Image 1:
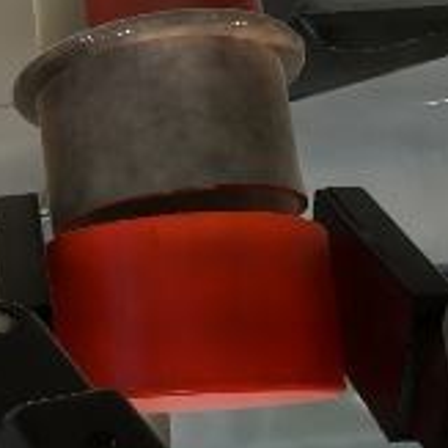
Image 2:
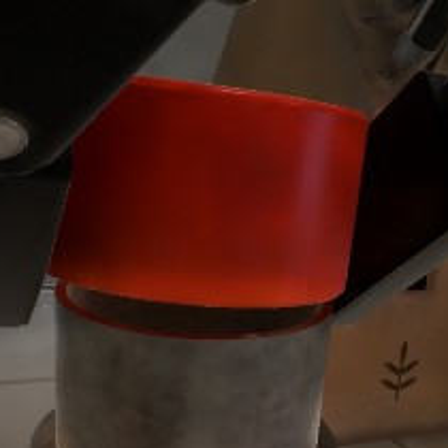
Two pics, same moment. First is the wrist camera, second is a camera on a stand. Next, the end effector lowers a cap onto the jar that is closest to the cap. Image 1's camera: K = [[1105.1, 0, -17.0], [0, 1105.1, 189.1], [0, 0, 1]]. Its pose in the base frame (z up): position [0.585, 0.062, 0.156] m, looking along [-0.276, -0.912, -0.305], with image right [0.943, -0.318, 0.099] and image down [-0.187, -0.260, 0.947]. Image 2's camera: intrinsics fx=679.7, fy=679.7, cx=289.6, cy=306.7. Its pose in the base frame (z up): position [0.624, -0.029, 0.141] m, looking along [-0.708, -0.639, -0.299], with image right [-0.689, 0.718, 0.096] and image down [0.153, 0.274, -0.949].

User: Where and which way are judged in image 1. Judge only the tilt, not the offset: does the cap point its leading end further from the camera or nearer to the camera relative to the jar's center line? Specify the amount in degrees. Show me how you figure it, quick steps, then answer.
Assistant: If it were straight, the cap would be seen about 76° from end-on
It's seen about 79° from end-on
Its rear end leans 79 - 76 = 3° further from the camera, so its leading end points nearer to the camera
Answer: Nearer, 3°
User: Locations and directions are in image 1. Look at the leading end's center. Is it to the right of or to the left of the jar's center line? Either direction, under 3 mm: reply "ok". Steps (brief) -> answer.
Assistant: Leading end at (178, 244), jar at (179, 224)
Gap along the axis ≈ 2.4 mm
Pushed straight on, it lands at (176, 229)
Its miss has a component of 3.8 px to the left
Scale that way ≈ 6.79 px/mm
Offset = 3.8 / 6.79 = 0.6 mm
Answer: ok
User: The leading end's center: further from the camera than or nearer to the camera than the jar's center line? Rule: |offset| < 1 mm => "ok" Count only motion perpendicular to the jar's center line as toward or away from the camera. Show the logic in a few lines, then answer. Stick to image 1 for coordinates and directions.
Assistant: Image 1: leading end at (178, 244), jar at (179, 224)
Image 2: leading end at (193, 269), jar at (198, 291)
Let g be the gap along the axis, d the offset away from image 1's camera, and s the offset to the right in image 1
s ≈ -0.6 mm
In image 1 it looks 2.9 mm out along the axis: 0.97 g + 0.25 d = 2.9
In image 2 it looks -0.8 mm across the axis (right is positive): -0.54 d - 0.84 s = -0.8
Solving: g = 2.4 mm, d = 2.4 mm
Answer: Further
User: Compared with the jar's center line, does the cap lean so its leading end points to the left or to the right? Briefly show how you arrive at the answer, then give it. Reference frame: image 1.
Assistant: Leading end at (178, 244)
20 mm back along its center line: (190, 379)
If it were straight, that would be at (199, 378)
The difference has a component of 9.2 px to the left
At about 7.01 px/mm, that's 9.2 / 7.01 = 1.3 mm
Its rear end leans asin(1.3 / 20) = 4° that way, so its leading end points to the right
Answer: Right
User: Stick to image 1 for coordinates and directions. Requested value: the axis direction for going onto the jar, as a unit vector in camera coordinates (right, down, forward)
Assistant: [-0.10, -0.95, 0.30]
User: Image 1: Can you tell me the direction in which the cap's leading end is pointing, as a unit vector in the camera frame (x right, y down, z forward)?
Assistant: [-0.04, -0.97, 0.26]
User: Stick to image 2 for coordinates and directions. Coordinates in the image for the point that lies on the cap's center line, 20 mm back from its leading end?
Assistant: (207, 122)
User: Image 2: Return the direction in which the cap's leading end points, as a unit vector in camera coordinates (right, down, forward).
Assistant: [-0.12, 0.97, 0.23]
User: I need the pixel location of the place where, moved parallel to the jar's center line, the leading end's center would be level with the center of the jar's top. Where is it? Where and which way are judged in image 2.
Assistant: (192, 286)
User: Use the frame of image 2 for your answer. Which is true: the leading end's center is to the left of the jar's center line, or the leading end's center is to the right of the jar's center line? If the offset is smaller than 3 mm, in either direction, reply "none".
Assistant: none
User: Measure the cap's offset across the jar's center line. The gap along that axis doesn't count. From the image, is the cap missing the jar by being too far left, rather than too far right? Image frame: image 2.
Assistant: Yes
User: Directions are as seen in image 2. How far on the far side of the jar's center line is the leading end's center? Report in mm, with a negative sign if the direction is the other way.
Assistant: 2.2
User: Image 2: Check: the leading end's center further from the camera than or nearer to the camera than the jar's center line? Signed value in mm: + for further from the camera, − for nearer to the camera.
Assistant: 2.2
